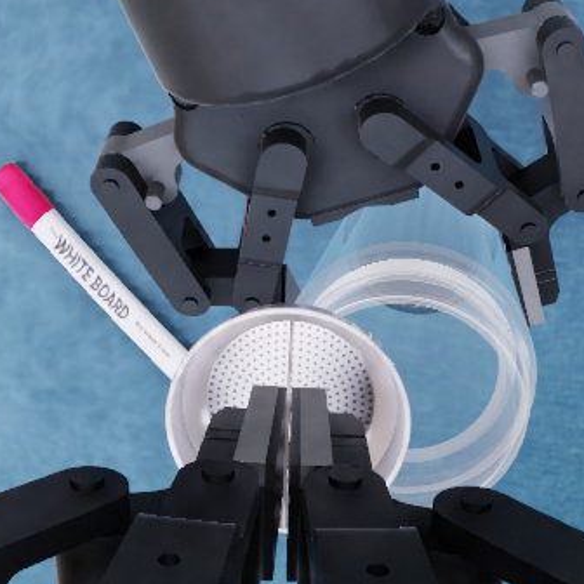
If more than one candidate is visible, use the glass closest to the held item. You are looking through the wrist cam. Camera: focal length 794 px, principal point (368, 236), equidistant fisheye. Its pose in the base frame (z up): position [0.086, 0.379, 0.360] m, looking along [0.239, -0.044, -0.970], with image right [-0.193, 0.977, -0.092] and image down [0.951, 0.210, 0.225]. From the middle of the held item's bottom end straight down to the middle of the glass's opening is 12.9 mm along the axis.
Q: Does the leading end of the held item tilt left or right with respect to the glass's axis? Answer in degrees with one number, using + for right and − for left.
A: -7.0
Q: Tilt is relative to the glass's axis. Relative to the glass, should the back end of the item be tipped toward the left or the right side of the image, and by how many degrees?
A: Toward the left side, 7.0 degrees
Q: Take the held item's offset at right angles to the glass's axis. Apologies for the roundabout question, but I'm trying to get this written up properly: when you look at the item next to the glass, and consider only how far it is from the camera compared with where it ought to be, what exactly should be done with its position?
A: Move it farther from the camera
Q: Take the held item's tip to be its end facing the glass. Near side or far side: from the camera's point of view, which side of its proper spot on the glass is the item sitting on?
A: Near side
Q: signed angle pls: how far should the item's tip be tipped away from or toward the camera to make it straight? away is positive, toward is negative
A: -6.1°
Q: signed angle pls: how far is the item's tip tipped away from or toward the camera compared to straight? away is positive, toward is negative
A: +6.1°
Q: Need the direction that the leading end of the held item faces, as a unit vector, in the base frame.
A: [0.10, -0.13, -0.99]
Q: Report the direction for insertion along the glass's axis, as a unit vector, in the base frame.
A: [0.00, 0.00, -1.00]
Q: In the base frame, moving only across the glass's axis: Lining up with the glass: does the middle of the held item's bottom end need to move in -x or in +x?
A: +x
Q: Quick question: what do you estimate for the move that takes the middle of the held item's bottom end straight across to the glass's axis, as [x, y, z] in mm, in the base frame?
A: [3.3, 24.9, 0.0]
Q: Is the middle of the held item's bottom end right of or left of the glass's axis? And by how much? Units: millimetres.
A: Left, 25.1 mm
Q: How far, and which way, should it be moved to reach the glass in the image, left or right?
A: 25.1 mm right
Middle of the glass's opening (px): (399, 414)
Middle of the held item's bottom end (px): (290, 402)
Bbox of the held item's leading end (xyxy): [197, 311, 384, 485]
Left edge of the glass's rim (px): (287, 383)
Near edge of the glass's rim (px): (431, 307)
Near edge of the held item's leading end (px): (311, 313)
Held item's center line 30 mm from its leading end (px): (283, 458)
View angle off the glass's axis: 26.0 degrees
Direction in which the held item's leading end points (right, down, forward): [-0.05, -0.16, 0.99]
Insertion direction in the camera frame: [0.09, -0.23, 0.97]
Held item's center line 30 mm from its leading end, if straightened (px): (261, 468)
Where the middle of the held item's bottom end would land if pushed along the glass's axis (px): (300, 379)
